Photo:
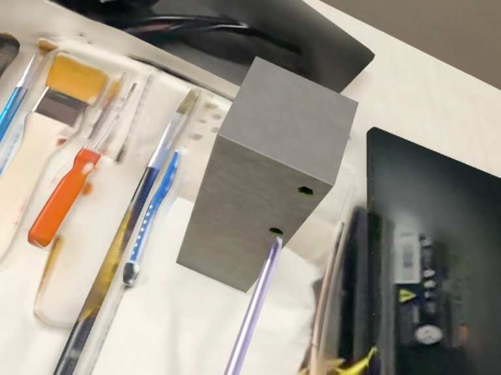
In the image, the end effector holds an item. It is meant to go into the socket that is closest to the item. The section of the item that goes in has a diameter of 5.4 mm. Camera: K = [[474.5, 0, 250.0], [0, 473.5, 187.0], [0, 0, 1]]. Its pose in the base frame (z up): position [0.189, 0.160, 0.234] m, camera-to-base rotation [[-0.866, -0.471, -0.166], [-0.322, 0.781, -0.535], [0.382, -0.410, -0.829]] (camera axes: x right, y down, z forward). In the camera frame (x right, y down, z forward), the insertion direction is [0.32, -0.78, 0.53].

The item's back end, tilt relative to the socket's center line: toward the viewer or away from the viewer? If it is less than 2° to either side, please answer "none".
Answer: none
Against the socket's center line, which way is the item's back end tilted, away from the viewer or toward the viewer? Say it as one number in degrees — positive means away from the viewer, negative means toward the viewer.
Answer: 0
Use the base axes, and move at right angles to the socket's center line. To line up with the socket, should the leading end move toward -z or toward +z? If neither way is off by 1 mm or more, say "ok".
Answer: -z
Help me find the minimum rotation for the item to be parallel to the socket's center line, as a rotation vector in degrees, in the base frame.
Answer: [0, 0, 0]
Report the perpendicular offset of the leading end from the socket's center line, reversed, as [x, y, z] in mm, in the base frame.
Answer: [1.2, 0.0, -4.3]
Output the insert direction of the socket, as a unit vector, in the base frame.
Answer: [0.00, -1.00, 0.00]
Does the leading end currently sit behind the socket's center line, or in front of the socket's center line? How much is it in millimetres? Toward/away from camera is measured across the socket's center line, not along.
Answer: 4 mm in front
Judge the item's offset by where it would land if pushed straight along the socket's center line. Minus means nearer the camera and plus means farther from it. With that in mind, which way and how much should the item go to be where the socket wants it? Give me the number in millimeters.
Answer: +4 mm
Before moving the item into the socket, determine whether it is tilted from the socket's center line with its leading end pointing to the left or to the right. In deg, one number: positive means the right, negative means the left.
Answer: 1
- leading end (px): (280, 237)
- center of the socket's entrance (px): (276, 231)
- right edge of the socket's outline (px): (283, 234)
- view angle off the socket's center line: 62°
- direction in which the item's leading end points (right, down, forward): [0.33, -0.78, 0.53]
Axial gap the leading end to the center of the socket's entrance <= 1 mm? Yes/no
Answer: no
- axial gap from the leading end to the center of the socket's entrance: 4 mm
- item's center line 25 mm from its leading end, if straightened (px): (262, 288)
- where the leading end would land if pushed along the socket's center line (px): (282, 229)
